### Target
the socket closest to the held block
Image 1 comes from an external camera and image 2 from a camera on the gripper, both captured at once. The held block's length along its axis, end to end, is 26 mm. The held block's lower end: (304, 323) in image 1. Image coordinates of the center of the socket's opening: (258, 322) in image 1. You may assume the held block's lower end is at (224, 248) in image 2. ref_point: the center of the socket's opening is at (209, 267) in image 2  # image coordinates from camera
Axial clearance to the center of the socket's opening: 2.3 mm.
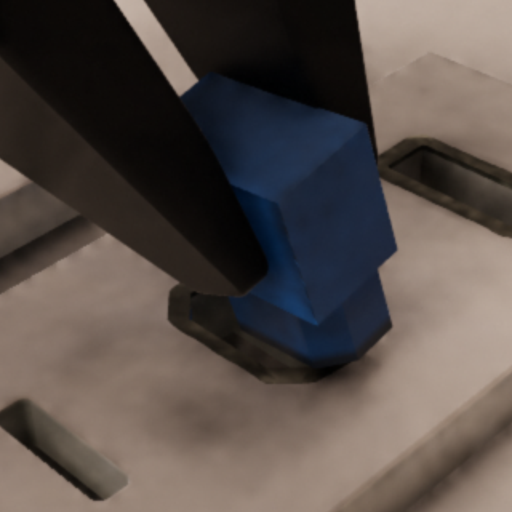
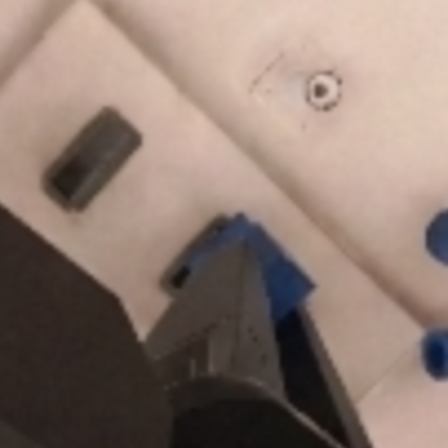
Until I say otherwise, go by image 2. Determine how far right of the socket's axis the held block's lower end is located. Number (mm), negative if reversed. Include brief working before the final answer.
Leading end at (224, 248), socket at (209, 267)
Gap along the axis ≈ 2.3 mm
Pushed straight in, it lands at (222, 246)
Its miss has a component of 12.5 px right
Scale that way ≈ 4.18 px/mm
Offset = 12.5 / 4.18 = 3.0 mm
Answer: 3.0
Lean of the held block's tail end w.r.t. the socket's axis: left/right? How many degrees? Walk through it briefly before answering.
Leading end at (224, 248)
10 mm back along its center line: (238, 269)
If it were straight, that would be at (235, 258)
The difference has a component of 3.5 px right
At about 4.45 px/mm, that's 3.5 / 4.45 = 0.8 mm
Its tail end leans asin(0.8 / 10) = 5° that way, so its leading end points left
Answer: Right, 5°
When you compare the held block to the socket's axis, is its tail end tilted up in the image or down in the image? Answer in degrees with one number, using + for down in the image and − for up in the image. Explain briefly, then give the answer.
Leading end at (224, 248)
10 mm back along its center line: (238, 269)
If it were straight, that would be at (235, 258)
The difference has a component of 10.9 px down in the image
At about 4.42 px/mm, that's 10.9 / 4.42 = 2.5 mm
Its tail end leans asin(2.5 / 10) = 14° that way, so its leading end points up in the image
Answer: 14
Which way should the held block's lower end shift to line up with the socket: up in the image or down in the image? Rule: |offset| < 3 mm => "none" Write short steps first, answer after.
Leading end at (224, 248), socket at (209, 267)
Gap along the axis ≈ 2.3 mm
Pushed straight in, it lands at (222, 246)
Its miss has a component of 20.7 px up in the image
Scale that way ≈ 4.15 px/mm
Offset = 20.7 / 4.15 = 5.0 mm
Answer: Down
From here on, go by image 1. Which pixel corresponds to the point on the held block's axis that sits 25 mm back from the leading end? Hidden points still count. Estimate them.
(243, 136)
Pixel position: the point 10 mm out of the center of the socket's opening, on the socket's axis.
(257, 248)
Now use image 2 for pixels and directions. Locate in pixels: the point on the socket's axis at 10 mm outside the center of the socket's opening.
(219, 278)
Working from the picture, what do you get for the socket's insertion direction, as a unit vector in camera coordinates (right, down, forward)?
[-0.15, -0.27, 0.95]
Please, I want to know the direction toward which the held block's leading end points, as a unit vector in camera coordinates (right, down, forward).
[-0.23, -0.49, 0.84]
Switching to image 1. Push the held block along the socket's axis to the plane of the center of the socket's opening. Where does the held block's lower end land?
(304, 339)
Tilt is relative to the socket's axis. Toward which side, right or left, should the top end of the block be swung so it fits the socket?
right
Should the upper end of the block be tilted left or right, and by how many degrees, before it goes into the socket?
Right, 14 degrees
